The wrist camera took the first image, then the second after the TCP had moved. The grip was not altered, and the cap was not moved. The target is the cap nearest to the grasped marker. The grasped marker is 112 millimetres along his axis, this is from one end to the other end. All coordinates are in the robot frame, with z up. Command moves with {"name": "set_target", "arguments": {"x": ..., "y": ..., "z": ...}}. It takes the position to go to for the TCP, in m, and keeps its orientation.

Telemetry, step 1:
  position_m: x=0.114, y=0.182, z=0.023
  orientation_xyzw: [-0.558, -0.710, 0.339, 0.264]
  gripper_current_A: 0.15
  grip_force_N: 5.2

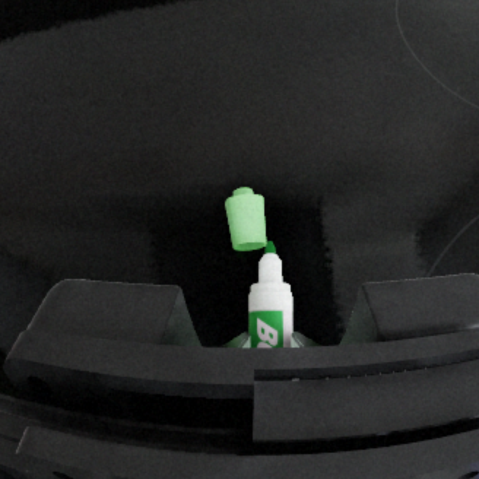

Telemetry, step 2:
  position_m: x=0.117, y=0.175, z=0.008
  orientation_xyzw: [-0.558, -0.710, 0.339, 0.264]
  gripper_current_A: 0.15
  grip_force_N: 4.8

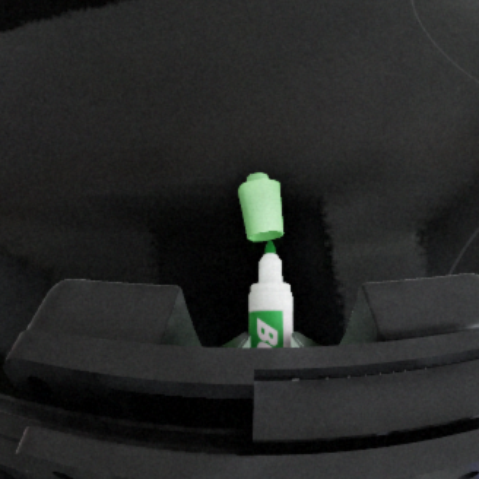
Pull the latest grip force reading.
4.8 N

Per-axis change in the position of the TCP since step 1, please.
x=0.003, y=-0.007, z=-0.015
